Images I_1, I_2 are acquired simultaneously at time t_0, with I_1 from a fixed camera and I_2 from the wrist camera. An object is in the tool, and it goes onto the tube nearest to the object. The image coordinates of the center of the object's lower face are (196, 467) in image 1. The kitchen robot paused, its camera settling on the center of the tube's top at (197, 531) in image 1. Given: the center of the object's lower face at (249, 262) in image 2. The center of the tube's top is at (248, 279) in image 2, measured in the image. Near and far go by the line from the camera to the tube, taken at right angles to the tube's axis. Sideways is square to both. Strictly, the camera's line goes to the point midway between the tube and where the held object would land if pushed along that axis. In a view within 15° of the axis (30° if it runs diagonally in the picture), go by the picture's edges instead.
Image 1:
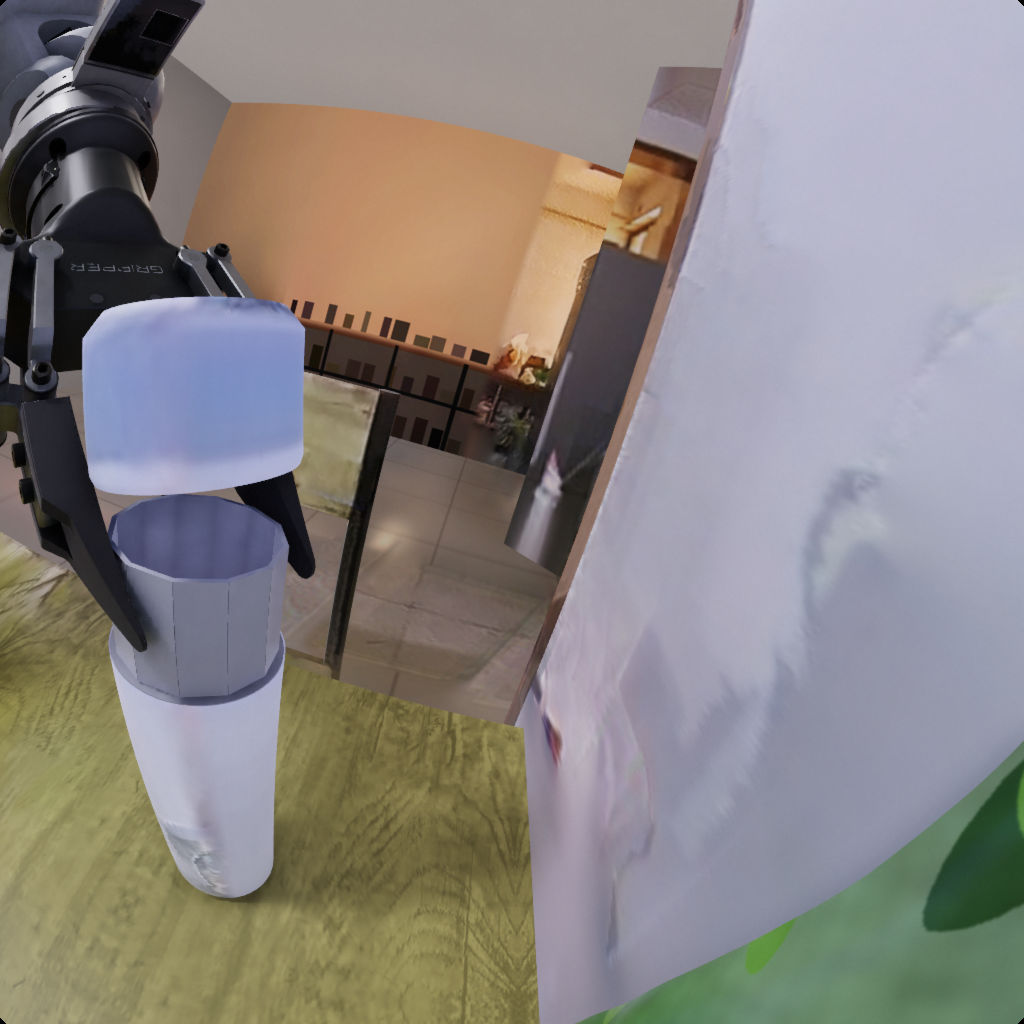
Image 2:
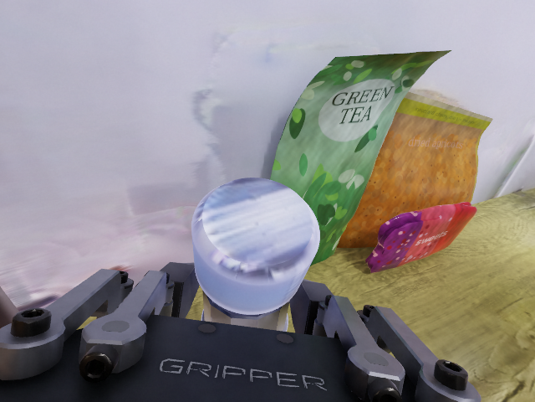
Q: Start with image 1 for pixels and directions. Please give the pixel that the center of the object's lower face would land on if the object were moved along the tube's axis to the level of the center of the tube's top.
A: (192, 528)
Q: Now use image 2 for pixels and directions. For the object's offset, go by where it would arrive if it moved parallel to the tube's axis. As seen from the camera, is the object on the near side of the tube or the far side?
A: near
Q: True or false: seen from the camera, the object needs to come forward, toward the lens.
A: False
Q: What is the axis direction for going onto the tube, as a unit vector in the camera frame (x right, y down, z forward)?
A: [-0.09, 0.82, 0.57]
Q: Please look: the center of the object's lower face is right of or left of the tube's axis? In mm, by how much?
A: 0 mm
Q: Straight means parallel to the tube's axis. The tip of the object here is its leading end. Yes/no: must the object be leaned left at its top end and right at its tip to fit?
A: yes
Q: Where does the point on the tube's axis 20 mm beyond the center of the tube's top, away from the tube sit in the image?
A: (250, 251)
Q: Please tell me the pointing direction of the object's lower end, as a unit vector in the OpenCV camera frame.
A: [-0.15, 0.66, 0.73]
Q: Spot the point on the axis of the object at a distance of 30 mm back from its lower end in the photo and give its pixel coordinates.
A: (257, 224)
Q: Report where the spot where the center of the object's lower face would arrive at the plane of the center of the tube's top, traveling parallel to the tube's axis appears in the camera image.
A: (248, 283)
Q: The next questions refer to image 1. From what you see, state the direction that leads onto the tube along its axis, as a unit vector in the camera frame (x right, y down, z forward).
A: [-0.30, 0.91, 0.30]
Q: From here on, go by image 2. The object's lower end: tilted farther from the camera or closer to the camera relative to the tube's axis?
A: farther
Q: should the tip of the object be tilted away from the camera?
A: no
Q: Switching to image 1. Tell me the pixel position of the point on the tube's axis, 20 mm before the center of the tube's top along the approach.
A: (204, 450)
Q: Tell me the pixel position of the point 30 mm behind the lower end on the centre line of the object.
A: (193, 333)
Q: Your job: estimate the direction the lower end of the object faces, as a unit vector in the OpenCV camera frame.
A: [-0.07, 0.96, 0.28]
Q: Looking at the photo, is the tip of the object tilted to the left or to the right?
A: To the right.
